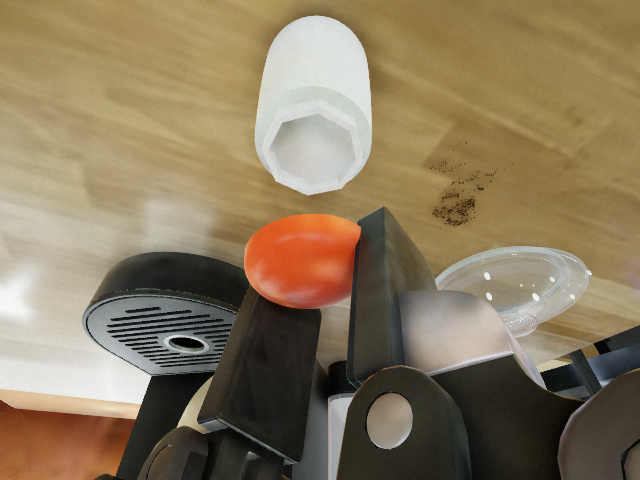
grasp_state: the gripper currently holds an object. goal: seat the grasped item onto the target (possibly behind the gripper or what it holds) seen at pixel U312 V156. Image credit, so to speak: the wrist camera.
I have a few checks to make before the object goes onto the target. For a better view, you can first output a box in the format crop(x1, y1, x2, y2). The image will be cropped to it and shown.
crop(170, 50, 500, 380)
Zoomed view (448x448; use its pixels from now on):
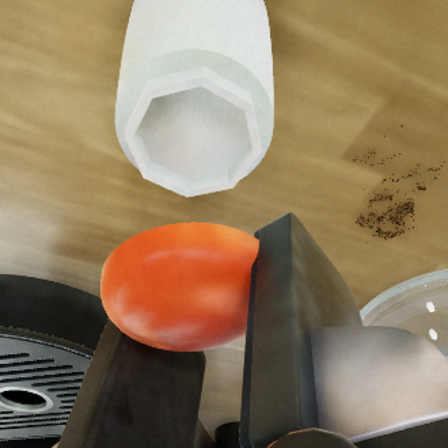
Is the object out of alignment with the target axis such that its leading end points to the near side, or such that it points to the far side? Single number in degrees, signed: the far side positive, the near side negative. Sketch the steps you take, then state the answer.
If it were straight, the object would be seen about 51° from end-on
It's seen about 55° from end-on
Its tail end leans 55 - 51 = 4° to the far side, so its leading end points to the near side
So: -4
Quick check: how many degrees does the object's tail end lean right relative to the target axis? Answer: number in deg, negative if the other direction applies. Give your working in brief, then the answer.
Leading end at x=189, y=279
10 mm back along its center line: x=192, y=331
If it were straight, that would be at x=187, y=329
The difference has a component of 5.6 px right
At about 6.44 px/mm, that's 5.6 / 6.44 = 0.9 mm
Its tail end leans asin(0.9 / 10) = 5° that way, so its leading end points left
So: 5
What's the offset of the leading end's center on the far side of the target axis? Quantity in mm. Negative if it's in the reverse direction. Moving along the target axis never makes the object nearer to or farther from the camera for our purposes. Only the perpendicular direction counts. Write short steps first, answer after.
Leading end at x=189, y=279, target at x=193, y=144
Gap along the axis ≈ 18.3 mm
Pushed straight on, it lands at x=193, y=207
Its miss has a component of 63.3 px to the far side
Scale that way ≈ 4.34 px/mm
Offset = 63.3 / 4.34 = 14.6 mm
So: 14.6
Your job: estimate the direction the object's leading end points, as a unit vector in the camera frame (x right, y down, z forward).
[-0.07, -0.79, 0.61]
